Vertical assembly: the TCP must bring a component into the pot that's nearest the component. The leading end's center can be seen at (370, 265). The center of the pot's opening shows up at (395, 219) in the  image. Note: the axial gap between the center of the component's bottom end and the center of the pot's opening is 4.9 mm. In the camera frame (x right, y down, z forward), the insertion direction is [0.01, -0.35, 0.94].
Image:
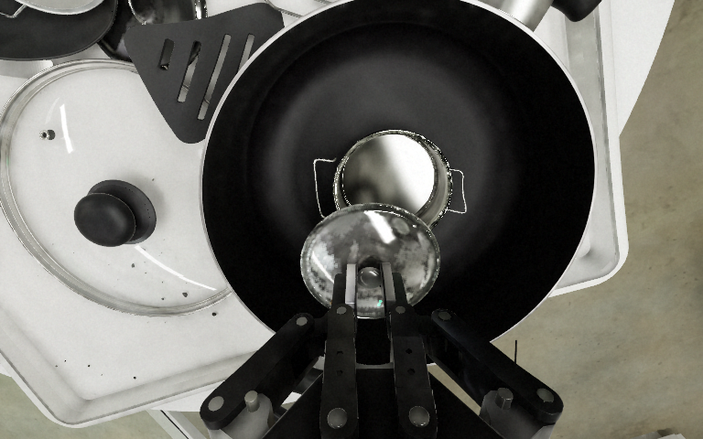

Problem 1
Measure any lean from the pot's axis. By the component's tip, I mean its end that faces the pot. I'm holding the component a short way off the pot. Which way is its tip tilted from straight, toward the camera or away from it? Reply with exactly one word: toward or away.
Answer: toward
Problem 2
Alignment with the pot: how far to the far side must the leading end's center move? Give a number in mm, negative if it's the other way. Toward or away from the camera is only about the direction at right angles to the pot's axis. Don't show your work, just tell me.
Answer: -26.3
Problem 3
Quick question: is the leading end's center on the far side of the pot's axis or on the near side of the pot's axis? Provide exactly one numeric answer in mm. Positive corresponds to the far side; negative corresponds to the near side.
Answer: +26.3
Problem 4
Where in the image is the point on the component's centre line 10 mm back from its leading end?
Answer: (370, 274)
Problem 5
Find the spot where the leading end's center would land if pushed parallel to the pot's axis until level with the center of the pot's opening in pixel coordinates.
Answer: (369, 261)
